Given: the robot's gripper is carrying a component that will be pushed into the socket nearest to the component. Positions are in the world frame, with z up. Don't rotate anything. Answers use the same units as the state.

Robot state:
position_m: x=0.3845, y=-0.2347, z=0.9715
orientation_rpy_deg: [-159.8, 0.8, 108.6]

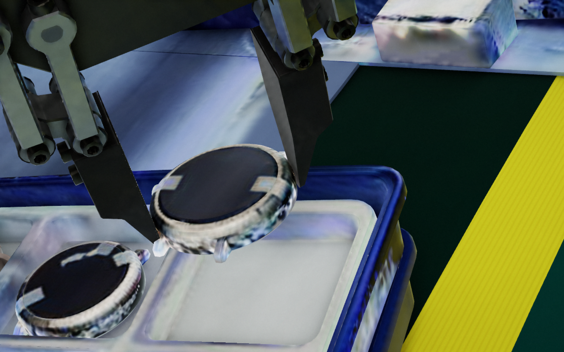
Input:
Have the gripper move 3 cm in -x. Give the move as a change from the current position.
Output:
x=-0.0300, y=0.0000, z=0.0000
